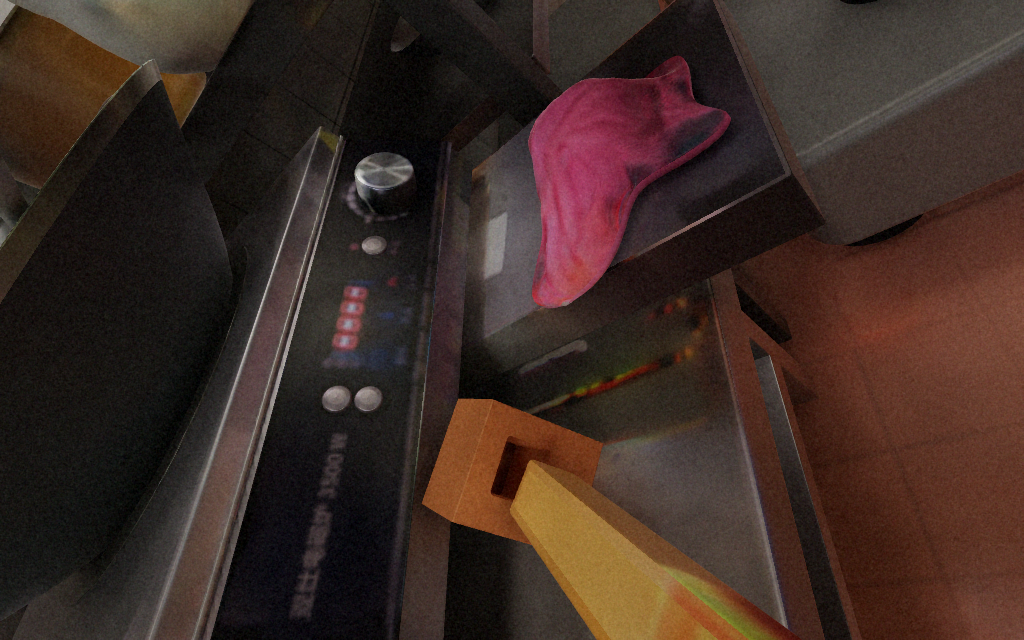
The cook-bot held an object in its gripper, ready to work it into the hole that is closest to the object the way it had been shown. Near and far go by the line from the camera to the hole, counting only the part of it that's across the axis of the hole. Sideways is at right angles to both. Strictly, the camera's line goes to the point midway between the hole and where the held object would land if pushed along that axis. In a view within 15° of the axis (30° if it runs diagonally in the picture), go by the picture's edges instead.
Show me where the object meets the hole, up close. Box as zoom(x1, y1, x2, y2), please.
zoom(450, 320, 760, 630)
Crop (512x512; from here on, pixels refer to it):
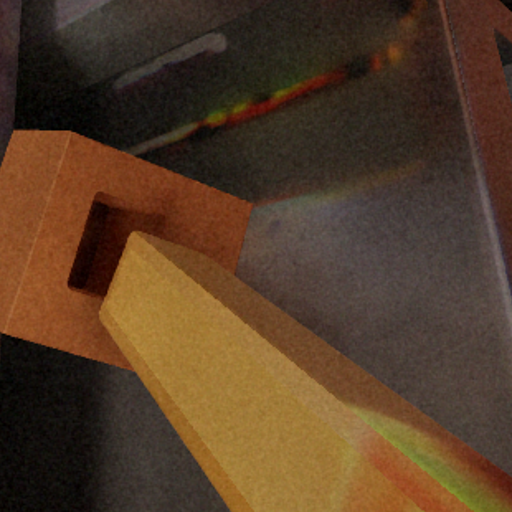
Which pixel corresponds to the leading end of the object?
(151,285)
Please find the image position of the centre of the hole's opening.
(118,251)
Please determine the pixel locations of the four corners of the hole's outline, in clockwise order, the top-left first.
(96,189), (167,216), (139,312), (65,288)
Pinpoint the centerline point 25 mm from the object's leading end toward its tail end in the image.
(184,319)
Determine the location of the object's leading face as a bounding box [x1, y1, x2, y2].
[95, 227, 204, 341]
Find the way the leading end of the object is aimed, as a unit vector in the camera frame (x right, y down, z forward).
[-0.27, -0.01, 0.96]
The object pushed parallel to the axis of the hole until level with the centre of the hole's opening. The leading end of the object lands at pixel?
(128,277)
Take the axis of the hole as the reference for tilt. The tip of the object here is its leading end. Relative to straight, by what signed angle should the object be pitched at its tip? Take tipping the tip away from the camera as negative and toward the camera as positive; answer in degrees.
+8°
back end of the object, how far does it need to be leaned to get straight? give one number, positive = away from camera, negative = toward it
+8°
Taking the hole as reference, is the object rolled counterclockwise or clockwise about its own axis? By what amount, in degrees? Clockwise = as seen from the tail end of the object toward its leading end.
1 degree counterclockwise
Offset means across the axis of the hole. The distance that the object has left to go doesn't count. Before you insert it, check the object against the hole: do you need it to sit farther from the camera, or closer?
Closer
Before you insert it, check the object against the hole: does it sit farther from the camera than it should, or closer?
Farther
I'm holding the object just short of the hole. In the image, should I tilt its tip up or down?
Down
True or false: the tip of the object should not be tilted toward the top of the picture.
True
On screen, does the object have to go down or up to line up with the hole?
Up
